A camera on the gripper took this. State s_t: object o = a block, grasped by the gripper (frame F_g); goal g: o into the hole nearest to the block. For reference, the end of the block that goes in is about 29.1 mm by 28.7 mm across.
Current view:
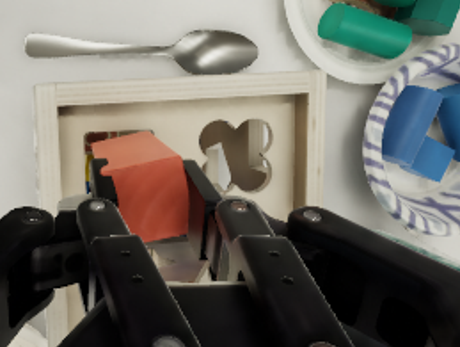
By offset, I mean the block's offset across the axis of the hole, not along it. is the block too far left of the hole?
no

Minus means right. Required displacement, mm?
2 mm

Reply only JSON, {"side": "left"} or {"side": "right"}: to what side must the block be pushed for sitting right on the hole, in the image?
{"side": "left"}

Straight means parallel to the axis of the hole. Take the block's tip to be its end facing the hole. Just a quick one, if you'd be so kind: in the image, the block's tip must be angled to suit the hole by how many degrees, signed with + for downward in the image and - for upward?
+3°

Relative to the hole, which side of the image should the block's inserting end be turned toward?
Left

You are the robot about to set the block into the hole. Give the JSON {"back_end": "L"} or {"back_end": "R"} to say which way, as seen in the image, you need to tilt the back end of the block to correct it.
{"back_end": "R"}

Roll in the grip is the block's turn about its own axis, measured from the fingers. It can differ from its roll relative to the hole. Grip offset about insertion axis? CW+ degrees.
-13°

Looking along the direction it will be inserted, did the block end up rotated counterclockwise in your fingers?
Yes

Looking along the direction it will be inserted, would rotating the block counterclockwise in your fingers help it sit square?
No

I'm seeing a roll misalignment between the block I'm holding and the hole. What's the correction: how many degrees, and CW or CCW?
11° CW

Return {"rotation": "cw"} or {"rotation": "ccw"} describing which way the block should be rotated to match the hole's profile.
{"rotation": "cw"}

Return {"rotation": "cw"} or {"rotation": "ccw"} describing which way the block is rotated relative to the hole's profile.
{"rotation": "ccw"}
